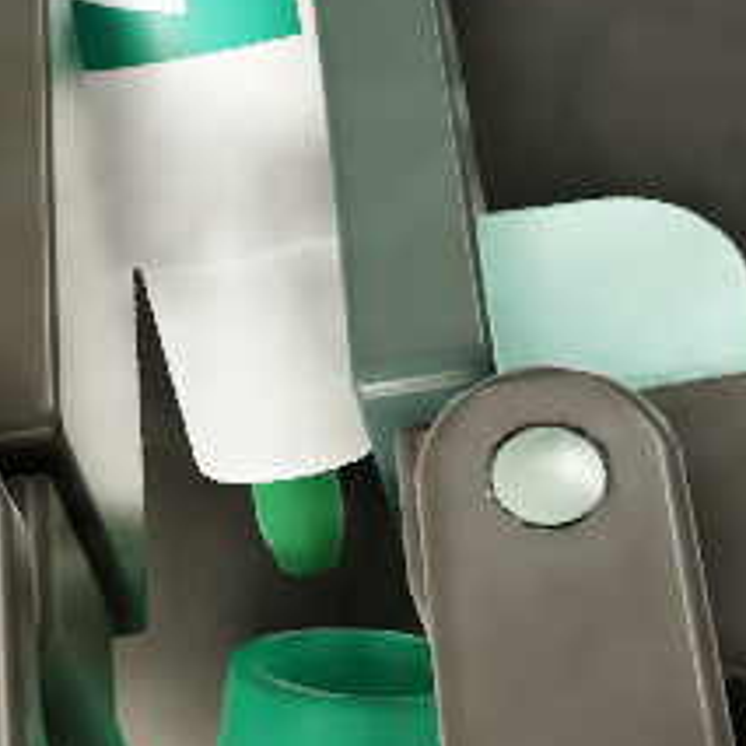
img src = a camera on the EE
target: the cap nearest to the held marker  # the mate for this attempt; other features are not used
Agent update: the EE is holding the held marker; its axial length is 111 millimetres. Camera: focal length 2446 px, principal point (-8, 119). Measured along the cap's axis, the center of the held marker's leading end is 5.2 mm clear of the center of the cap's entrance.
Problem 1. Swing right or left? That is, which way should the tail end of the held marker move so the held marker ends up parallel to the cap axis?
Right
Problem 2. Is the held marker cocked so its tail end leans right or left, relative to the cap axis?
Left
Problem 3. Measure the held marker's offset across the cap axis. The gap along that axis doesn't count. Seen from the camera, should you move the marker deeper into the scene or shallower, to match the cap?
Shallower
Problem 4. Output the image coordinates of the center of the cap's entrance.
(364, 664)
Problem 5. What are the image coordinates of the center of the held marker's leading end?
(311, 568)
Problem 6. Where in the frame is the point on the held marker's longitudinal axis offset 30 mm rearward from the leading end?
(218, 85)
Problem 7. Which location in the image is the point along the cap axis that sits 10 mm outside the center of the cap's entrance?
(374, 499)
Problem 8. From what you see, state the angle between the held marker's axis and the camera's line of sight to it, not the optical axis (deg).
73.5 degrees
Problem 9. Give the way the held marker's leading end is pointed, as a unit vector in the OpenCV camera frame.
[0.20, 0.98, 0.09]
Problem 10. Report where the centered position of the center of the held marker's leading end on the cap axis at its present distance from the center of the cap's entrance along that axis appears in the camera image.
(369, 579)
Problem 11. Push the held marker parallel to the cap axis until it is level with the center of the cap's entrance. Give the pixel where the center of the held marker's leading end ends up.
(306, 652)
